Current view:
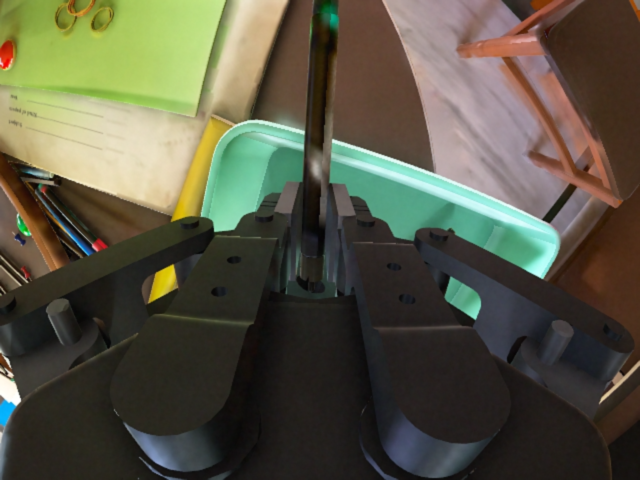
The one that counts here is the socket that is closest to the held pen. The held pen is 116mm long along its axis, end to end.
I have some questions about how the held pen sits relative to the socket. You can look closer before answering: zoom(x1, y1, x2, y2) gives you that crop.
zoom(240, 190, 390, 340)
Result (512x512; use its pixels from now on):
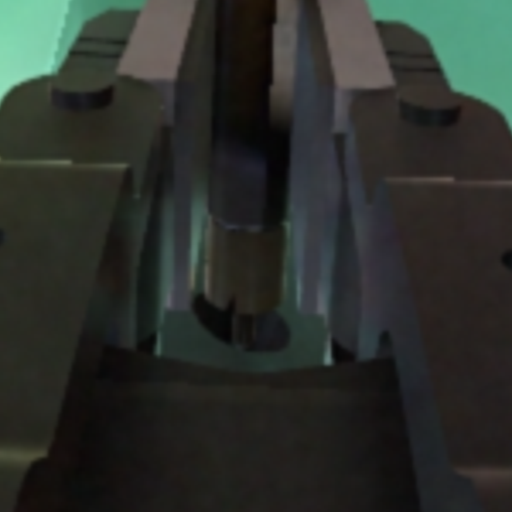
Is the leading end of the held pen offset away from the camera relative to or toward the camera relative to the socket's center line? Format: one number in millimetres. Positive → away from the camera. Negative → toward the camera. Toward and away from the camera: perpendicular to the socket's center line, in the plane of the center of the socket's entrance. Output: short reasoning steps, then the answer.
Leading end at (242, 347), socket at (241, 320)
Gap along the axis ≈ 0.8 mm
Pushed straight in, it lands at (240, 352)
Its miss has a component of 29.7 px toward the camera
Scale that way ≈ 4.35 px/mm
Offset = 29.7 / 4.35 = 6.8 mm
Final answer: -6.8
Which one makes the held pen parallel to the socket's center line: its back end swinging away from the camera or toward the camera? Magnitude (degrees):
3 degrees toward
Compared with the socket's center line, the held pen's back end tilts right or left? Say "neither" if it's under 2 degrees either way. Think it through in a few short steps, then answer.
Leading end at (242, 347)
30 mm back along its center line: (253, 116)
If it were straight, that would be at (325, 138)
The difference has a component of 75.3 px left
At about 8.94 px/mm, that's 75.3 / 8.94 = 8.4 mm
Its back end leans asin(8.4 / 30) = 16° that way, so its leading end points right
Final answer: Left
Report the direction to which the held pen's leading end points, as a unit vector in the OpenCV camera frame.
[-0.05, 0.93, 0.36]
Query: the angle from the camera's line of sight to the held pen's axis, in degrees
60
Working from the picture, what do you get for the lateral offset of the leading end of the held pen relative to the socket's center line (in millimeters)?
7.0
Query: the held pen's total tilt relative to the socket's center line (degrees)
16
